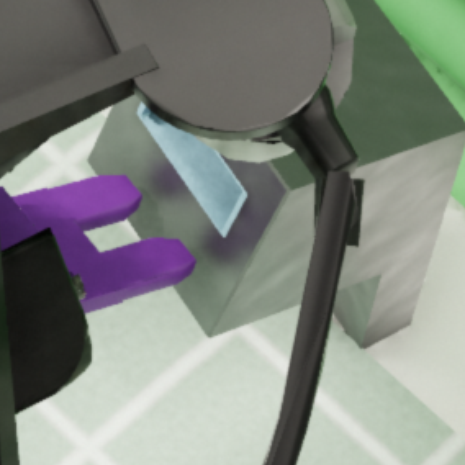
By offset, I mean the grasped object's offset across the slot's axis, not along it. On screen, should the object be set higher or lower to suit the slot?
higher
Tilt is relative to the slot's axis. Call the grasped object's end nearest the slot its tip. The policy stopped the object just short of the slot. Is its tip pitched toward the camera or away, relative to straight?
Its tip is pitched away from the camera.
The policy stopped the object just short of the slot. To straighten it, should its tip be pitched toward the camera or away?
Its tip should be pitched toward the camera.
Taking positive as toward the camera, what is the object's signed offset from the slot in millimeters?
-13.5 mm
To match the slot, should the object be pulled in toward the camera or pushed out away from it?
Pulled in
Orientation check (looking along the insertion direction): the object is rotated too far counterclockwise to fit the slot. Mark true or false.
True
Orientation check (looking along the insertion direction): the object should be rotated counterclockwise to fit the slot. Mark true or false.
False
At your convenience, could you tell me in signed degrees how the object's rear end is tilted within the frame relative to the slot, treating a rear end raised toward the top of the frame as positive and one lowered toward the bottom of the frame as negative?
+2°
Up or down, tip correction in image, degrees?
Up 2°
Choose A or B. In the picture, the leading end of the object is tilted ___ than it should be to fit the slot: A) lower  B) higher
A
